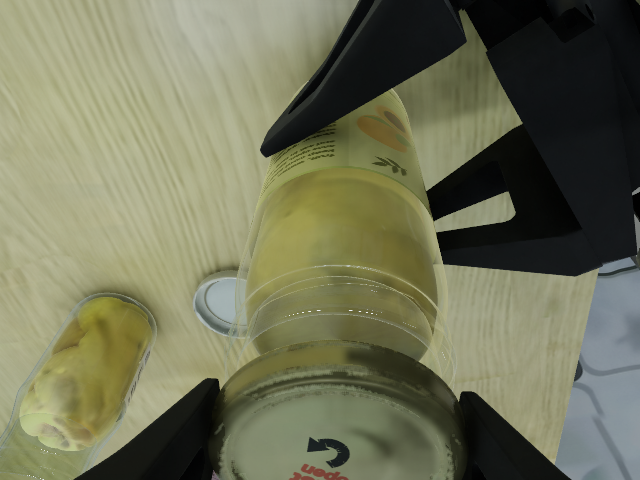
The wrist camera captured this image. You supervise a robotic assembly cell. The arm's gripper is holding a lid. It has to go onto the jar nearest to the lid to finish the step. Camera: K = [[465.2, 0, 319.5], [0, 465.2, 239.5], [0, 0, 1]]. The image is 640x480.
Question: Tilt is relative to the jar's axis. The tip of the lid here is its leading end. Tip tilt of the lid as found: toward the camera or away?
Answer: As found, the tip is tilted 7° away from the camera.
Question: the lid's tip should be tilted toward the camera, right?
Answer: yes
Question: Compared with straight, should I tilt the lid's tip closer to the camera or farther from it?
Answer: Closer to the camera.
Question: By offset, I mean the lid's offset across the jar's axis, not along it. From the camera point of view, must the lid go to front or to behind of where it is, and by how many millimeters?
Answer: To front, 10 mm
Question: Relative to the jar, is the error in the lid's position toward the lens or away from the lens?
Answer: Away from the lens
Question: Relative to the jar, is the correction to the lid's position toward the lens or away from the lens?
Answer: Toward the lens
